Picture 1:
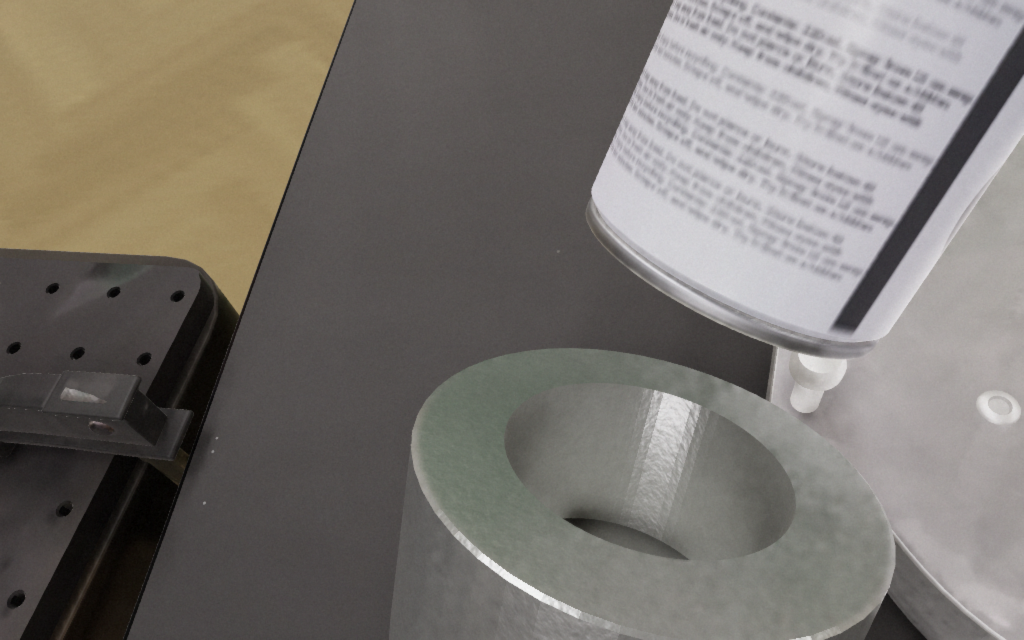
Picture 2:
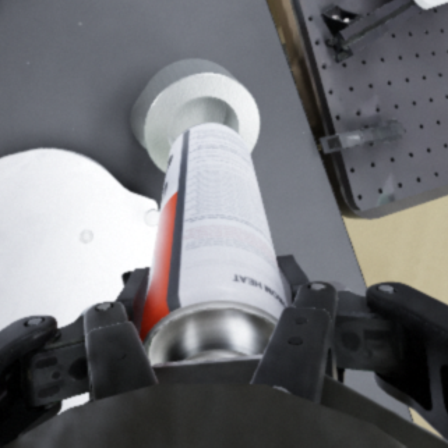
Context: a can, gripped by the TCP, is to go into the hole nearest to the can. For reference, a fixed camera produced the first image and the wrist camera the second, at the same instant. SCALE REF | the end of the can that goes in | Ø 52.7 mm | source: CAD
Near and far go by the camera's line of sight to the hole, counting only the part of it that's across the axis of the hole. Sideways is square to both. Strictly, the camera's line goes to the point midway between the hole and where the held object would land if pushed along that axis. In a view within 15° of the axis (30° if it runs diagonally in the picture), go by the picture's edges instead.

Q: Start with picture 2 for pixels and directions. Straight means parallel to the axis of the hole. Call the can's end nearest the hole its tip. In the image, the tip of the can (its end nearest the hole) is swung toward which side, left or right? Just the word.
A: right
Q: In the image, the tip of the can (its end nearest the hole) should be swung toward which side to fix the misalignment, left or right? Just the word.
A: left
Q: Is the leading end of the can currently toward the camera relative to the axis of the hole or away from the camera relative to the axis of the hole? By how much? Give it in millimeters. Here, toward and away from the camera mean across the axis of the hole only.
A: away, 1.0 mm
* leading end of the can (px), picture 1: (725, 271)
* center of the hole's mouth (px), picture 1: (647, 457)
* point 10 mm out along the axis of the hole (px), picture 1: (660, 411)
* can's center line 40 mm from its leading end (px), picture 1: (854, 36)
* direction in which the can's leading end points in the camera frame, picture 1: [-0.35, 0.83, 0.43]
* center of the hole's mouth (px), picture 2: (204, 131)
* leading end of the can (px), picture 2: (209, 158)
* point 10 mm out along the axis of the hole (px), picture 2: (207, 136)
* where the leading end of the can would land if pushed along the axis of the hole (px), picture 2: (198, 135)
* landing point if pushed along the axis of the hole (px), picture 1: (672, 454)
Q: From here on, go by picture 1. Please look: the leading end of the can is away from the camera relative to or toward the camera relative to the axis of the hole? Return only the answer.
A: away
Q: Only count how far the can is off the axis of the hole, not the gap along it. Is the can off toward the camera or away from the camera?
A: away from the camera
